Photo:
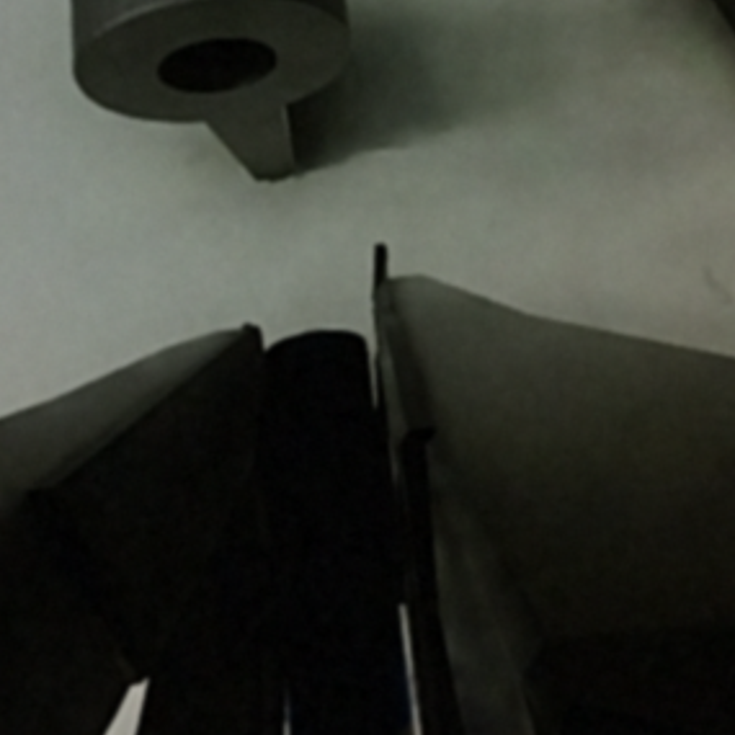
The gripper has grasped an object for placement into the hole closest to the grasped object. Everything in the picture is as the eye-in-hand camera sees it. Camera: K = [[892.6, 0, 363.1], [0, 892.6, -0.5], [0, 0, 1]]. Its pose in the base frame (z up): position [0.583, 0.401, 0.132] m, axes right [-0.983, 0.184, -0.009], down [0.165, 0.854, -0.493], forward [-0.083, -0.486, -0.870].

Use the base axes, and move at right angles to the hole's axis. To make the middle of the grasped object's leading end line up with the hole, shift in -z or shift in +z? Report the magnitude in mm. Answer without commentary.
5 mm +z
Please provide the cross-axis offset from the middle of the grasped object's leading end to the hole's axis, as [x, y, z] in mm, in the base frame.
[6.0, 0.0, 4.7]
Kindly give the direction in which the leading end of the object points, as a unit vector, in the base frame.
[-0.05, -0.99, -0.11]
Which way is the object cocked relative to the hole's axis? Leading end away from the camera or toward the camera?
away
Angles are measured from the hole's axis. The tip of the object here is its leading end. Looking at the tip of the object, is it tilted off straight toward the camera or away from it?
Away
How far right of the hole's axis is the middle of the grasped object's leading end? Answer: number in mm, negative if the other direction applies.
6
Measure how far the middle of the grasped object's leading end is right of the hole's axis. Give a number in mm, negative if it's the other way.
6
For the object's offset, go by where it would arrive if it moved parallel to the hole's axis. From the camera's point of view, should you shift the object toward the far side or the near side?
The near side
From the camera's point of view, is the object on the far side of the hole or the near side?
The far side
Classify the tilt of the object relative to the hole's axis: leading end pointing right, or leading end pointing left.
right
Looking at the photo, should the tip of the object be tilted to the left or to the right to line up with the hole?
To the left.
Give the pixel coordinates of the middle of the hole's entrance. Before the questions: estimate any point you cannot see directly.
(218,67)
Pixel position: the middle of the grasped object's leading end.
(314,333)
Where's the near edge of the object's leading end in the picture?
(314,317)
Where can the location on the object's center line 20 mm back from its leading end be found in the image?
(336,566)
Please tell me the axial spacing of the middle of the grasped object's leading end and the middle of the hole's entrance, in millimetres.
29
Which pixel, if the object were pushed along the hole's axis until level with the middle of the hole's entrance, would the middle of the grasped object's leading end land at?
(275,75)
